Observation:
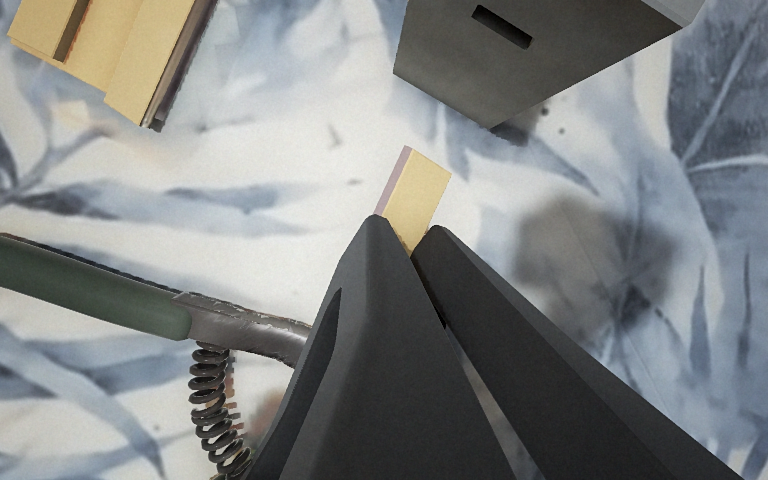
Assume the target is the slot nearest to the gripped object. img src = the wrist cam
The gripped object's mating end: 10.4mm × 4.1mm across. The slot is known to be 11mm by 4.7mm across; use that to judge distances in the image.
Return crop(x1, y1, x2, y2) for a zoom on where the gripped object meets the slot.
crop(260, 0, 630, 370)
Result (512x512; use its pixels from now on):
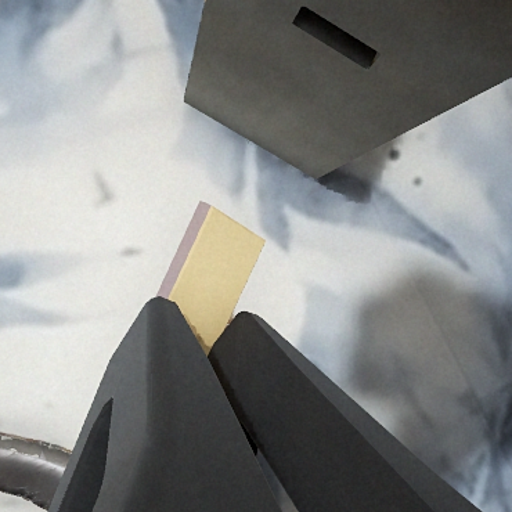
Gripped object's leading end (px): (236, 217)
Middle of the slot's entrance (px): (336, 38)
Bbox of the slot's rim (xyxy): [291, 4, 383, 70]
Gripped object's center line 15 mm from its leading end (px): (189, 317)
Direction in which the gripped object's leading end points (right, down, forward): [0.41, -0.89, -0.20]
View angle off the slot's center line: 62.8°
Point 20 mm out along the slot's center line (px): (253, 189)
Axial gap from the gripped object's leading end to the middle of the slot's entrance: 23 mm
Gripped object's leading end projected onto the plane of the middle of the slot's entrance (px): (322, 61)
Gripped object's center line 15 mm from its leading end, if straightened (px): (182, 315)

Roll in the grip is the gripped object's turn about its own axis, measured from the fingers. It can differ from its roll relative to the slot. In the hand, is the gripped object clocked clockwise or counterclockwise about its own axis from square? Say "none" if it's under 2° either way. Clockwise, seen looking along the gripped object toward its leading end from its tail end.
Clockwise

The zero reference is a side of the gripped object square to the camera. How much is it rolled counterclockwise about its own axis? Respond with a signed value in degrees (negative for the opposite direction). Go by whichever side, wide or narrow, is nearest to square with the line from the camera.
-30.0

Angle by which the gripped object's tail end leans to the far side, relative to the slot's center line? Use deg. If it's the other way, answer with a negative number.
6.9

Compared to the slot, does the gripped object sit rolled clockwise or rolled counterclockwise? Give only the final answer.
Clockwise

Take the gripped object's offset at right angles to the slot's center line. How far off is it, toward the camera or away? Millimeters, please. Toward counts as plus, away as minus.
-6 mm

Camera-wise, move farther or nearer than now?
Nearer

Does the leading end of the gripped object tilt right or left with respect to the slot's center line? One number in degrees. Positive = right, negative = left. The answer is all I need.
-3.7

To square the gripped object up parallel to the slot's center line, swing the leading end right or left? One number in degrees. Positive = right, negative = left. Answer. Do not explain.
3.7
